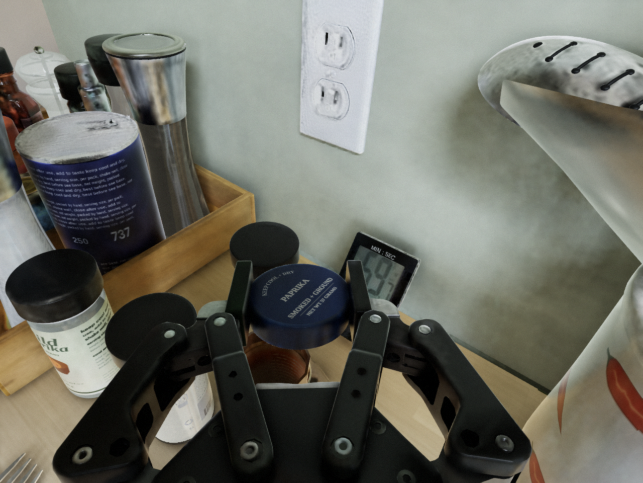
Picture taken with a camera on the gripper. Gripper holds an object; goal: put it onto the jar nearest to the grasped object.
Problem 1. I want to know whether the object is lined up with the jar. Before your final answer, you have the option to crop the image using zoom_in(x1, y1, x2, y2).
zoom_in(200, 210, 420, 430)
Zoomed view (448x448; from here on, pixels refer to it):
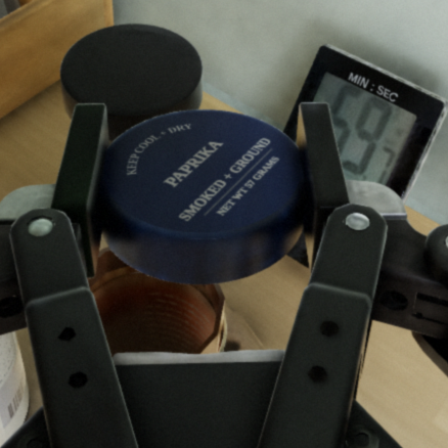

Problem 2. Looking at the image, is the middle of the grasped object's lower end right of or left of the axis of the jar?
right

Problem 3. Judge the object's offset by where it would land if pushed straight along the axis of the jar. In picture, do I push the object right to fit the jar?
No

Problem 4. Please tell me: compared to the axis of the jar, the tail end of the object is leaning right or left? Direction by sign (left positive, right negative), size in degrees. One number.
1.0

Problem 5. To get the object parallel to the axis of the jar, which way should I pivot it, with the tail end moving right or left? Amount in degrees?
right, 1.0°

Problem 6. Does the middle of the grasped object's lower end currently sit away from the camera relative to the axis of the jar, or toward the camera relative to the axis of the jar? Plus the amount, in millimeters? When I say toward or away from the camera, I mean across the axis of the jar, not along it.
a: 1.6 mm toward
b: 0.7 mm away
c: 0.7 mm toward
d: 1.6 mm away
d

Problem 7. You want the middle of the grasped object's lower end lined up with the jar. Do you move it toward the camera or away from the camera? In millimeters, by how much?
toward, 1.6 mm

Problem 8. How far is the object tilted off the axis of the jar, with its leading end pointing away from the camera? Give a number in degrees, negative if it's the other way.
-9.9

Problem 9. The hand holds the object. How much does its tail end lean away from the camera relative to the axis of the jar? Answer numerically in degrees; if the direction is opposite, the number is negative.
9.9

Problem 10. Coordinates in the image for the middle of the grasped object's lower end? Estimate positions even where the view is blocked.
(202, 209)

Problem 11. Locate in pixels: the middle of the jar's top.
(143, 303)

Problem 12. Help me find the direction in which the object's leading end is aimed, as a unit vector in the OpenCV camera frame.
[-0.02, 0.86, 0.51]

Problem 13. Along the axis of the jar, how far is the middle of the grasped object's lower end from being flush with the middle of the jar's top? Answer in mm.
36.5 mm

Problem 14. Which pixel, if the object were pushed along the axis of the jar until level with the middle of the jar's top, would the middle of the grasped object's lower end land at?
(200, 296)
